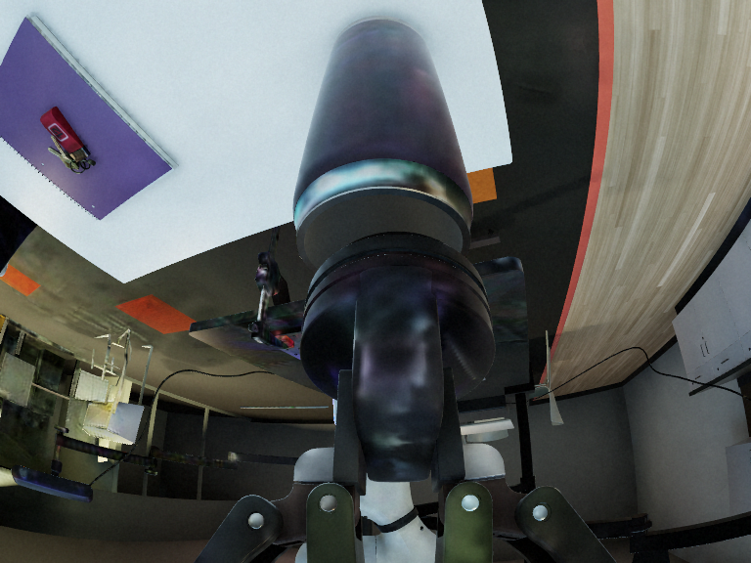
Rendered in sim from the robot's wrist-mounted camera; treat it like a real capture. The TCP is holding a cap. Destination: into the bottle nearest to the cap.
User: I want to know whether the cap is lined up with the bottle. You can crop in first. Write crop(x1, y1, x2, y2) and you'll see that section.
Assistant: crop(190, 160, 580, 550)
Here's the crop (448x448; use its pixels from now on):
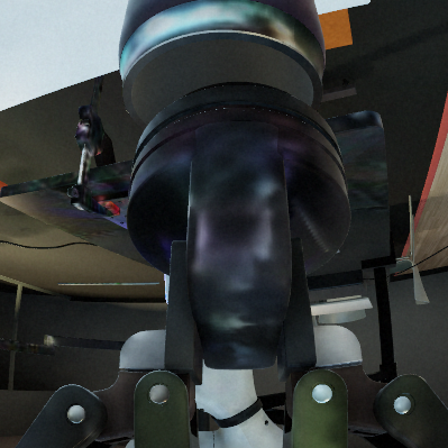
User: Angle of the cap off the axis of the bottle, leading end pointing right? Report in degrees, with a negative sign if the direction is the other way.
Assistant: 1
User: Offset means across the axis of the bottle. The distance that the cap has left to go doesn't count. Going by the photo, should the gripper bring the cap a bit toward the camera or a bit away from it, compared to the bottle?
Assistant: A bit toward the camera, 12.9 mm.
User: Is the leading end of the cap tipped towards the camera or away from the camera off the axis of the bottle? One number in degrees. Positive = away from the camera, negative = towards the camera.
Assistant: 21
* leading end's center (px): (237, 158)
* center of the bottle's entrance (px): (222, 103)
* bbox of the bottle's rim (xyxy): [131, 39, 313, 147]
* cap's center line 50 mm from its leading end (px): (239, 268)
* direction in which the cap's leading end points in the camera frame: [0.03, -0.63, 0.78]
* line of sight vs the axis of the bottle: 55 degrees
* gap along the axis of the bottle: 17.3 mm
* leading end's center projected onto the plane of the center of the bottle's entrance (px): (236, 121)
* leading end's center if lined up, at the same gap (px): (223, 142)
